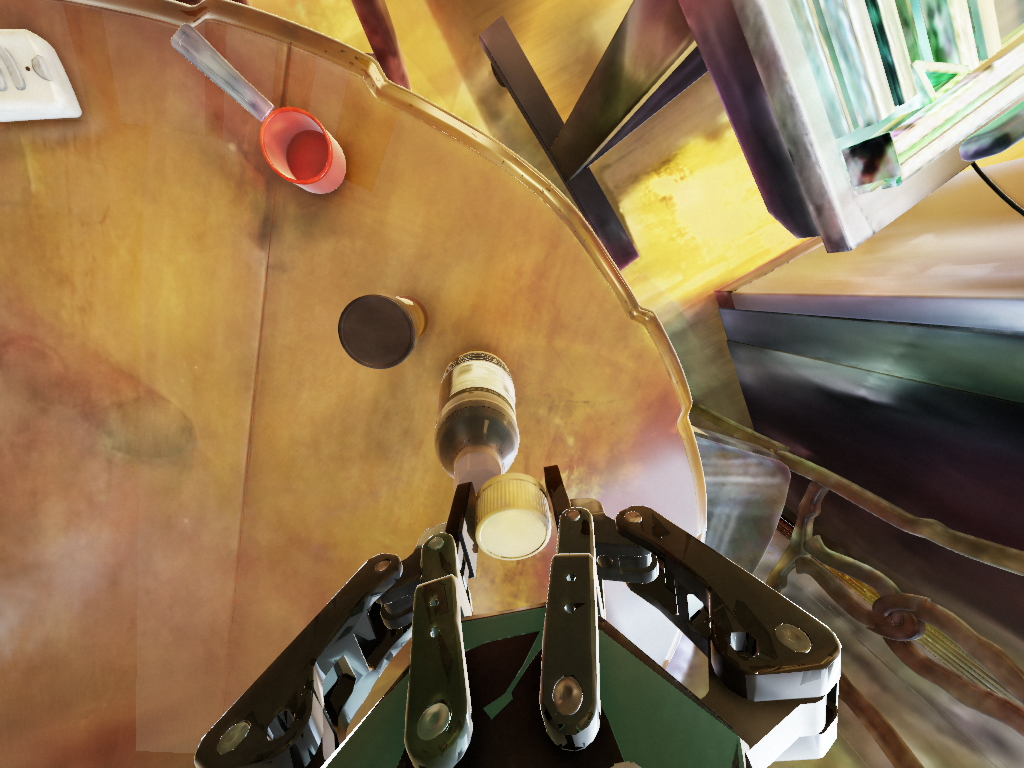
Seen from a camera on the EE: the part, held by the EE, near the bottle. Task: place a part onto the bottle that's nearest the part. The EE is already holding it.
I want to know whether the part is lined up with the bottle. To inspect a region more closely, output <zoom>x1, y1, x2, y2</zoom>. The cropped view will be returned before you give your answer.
<zoom>430, 430, 610, 610</zoom>
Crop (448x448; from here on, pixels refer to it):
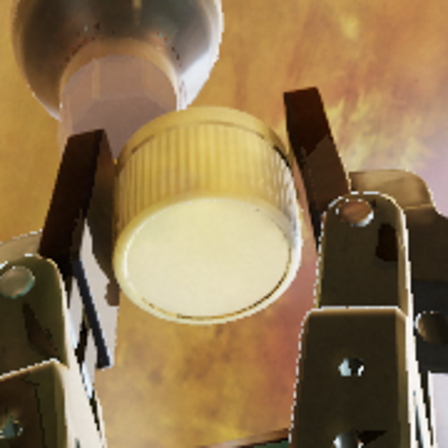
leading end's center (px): (202, 175)
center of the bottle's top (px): (126, 150)
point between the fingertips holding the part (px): (201, 153)
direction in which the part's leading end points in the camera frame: [-0.06, -0.44, 0.90]
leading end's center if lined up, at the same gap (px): (127, 181)
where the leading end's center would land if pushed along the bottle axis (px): (197, 145)

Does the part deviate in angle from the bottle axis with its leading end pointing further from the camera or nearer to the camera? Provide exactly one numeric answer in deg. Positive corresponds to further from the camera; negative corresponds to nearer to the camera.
-10

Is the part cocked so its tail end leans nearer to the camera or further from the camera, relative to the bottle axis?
further

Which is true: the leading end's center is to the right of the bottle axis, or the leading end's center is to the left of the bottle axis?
right

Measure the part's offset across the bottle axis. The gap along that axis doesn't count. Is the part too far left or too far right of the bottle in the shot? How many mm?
Right, 14.0 mm

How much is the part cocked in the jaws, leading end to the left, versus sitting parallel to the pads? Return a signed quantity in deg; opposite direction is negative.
0

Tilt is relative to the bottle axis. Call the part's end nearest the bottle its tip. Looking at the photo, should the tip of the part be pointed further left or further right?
It should be pointed further left.

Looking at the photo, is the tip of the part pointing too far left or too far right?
It's pointing too far right.
